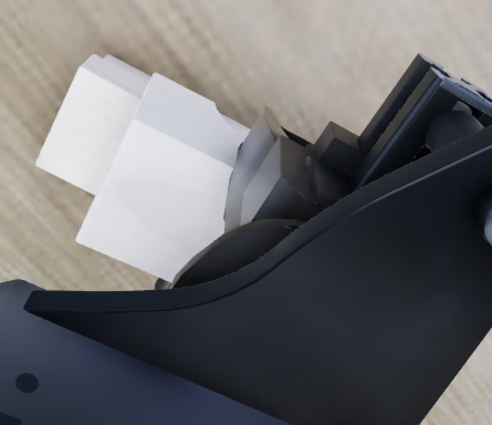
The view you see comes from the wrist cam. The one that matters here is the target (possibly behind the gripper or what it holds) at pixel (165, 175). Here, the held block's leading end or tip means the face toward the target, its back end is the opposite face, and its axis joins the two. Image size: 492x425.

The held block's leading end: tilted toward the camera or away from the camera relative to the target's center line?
toward

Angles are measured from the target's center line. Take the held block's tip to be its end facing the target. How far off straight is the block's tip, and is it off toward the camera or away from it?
3°, toward the camera

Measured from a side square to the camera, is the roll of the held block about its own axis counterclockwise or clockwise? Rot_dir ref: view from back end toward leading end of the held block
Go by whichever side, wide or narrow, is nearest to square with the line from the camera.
clockwise

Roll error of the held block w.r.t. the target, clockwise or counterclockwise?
counterclockwise

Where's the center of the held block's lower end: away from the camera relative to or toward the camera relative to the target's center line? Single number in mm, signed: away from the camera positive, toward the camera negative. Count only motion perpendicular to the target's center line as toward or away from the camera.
-4.1

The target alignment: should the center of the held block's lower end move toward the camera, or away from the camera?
away
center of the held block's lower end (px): [245, 183]
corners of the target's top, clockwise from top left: [78, 63], [297, 184], [238, 269], [32, 166]
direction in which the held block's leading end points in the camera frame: [0.01, -0.50, 0.87]
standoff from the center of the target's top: 7.5 mm
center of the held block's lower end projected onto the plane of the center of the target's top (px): [245, 171]
